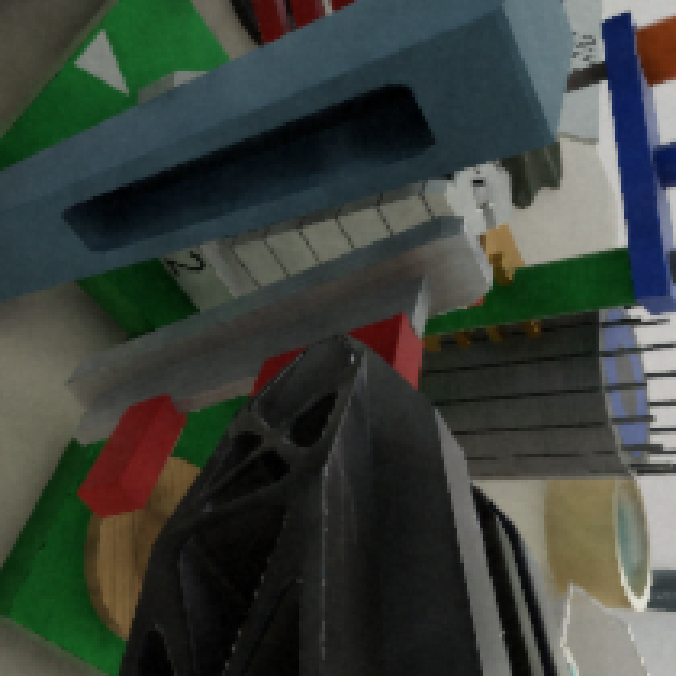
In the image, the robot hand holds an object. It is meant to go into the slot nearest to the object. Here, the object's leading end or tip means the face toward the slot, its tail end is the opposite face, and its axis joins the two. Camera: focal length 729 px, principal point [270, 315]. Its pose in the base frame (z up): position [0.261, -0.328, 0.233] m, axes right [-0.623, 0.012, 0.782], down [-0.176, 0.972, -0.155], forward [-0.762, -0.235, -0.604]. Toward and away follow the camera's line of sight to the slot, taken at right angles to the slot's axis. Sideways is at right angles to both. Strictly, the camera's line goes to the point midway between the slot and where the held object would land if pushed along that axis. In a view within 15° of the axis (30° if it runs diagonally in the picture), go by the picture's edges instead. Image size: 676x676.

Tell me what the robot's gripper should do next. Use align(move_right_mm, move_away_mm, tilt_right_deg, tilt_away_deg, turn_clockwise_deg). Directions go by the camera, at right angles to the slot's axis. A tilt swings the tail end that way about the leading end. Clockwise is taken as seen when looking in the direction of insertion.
align(-18.2, -4.9, -1, 12, 3)
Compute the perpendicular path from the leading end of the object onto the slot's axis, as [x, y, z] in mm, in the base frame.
[14.7, -10.3, -5.8]
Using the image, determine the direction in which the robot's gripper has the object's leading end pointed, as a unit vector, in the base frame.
[-0.64, -0.75, -0.18]
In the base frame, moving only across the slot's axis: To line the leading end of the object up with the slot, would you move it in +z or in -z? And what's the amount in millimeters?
-z, 5.8 mm
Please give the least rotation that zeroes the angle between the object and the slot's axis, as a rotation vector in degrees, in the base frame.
[-8, 6, 6]
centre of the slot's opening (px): [217, 185]
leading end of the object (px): [254, 323]
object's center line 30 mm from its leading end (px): [197, 448]
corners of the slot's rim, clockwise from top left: [57, 211], [405, 77], [439, 148], [94, 255]
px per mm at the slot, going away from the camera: 4.0
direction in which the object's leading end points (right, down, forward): [0.25, -0.59, 0.77]
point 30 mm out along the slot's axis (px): [142, 296]
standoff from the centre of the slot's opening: 19.4 mm
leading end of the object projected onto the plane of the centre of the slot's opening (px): [291, 251]
